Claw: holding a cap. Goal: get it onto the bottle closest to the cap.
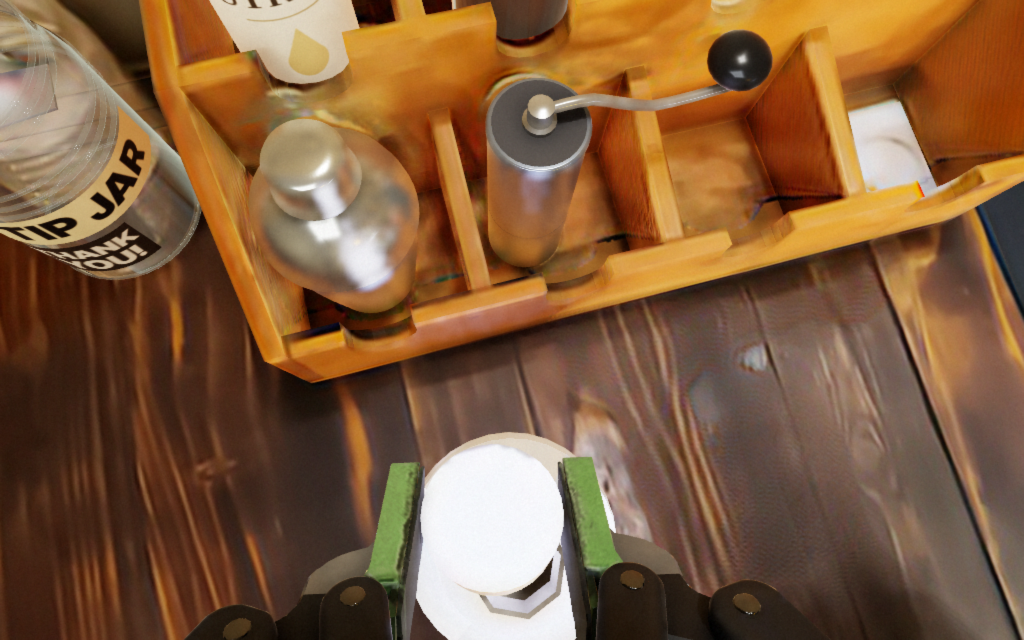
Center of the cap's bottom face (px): (494, 526)
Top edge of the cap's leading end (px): (494, 462)
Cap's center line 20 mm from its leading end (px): (492, 513)
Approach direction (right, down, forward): [-0.03, 0.24, 0.97]
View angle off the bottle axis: 8°
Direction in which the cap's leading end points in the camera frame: [0.00, 0.45, 0.90]
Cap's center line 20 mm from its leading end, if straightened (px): (494, 533)
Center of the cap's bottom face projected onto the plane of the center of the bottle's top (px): (493, 521)
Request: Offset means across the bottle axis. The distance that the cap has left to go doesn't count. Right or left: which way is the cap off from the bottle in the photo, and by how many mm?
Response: Left, 6.5 mm
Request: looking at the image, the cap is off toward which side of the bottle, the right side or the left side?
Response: the left side
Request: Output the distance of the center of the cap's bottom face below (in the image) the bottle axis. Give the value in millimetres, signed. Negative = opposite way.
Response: -11.8
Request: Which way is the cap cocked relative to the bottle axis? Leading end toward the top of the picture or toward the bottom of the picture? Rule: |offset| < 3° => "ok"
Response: Down
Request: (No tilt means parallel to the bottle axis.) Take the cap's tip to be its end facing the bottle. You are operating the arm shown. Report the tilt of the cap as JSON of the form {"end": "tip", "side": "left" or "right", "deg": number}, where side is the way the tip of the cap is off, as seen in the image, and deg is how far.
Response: {"end": "tip", "side": "right", "deg": 2}
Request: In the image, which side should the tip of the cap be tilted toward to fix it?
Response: Left
